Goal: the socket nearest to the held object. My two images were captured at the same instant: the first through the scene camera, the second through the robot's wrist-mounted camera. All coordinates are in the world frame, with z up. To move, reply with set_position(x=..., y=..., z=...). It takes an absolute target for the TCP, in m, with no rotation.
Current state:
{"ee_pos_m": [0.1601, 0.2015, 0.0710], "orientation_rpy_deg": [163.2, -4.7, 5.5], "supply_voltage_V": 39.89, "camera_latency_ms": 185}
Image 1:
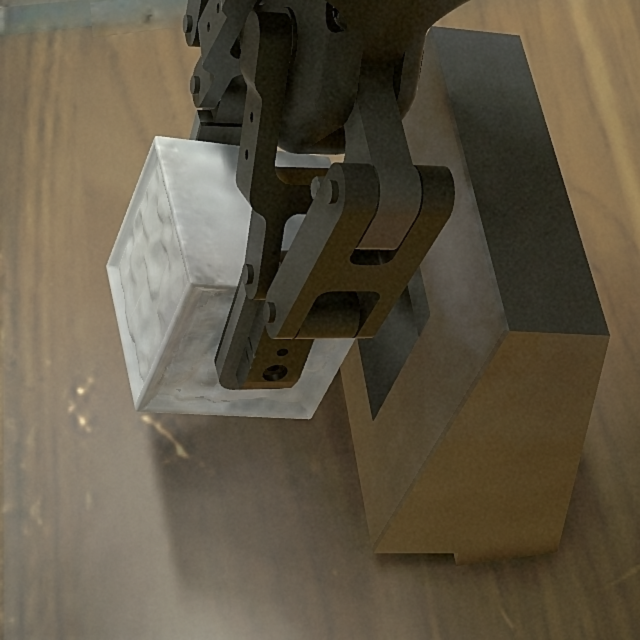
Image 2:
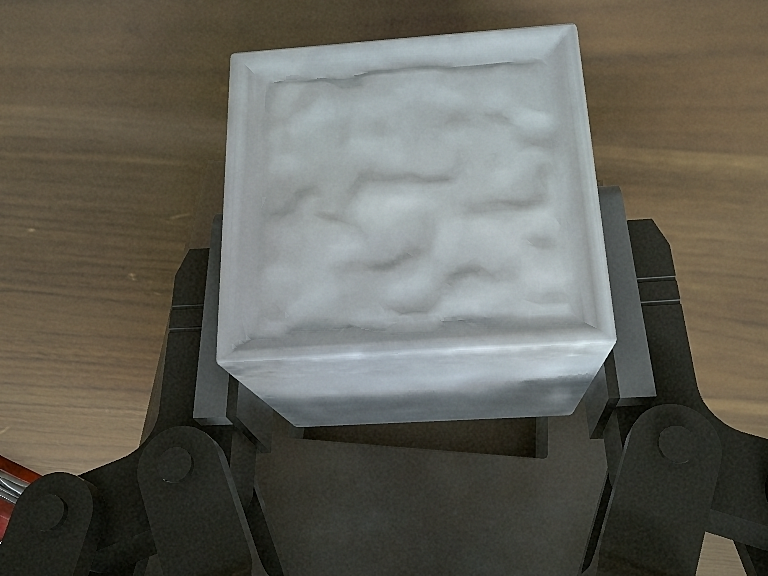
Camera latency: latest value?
185 ms
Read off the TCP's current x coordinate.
0.1601 m
